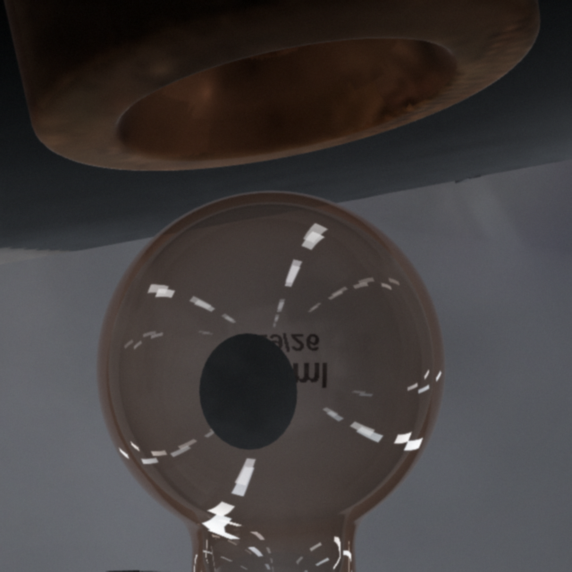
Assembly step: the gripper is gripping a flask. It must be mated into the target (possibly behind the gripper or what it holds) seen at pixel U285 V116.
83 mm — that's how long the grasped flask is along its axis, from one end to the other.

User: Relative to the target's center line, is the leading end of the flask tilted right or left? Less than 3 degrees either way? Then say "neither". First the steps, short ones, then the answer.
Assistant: Leading end at (271, 199)
50 mm back along its center line: (274, 529)
If it were straight, that would be at (327, 495)
The difference has a component of 52.8 px left
At about 6.36 px/mm, that's 52.8 / 6.36 = 8.3 mm
Its back end leans asin(8.3 / 50) = 10° that way, so its leading end points right
Answer: right
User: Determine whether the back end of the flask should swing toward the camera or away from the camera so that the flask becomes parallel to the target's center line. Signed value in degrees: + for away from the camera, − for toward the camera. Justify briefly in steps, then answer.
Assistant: If it were straight, the flask would be seen about 84° from end-on
It's seen about 72° from end-on
Its back end leans 84 - 72 = 12° toward the camera, so its leading end points away from the camera
Answer: 12
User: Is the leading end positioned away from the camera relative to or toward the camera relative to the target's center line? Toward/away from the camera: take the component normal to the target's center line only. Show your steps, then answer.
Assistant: Leading end at (271, 199), target at (285, 116)
Gap along the axis ≈ 14.1 mm
Pushed straight in, it lands at (254, 110)
Its miss has a component of 11.9 px toward the camera
Scale that way ≈ 1.64 px/mm
Offset = 11.9 / 1.64 = 7.3 mm
Answer: toward
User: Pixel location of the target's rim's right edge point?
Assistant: (449, 83)
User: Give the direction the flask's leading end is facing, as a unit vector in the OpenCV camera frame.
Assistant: [-0.01, -0.99, 0.14]
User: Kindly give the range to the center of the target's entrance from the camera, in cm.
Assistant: 9.0 cm
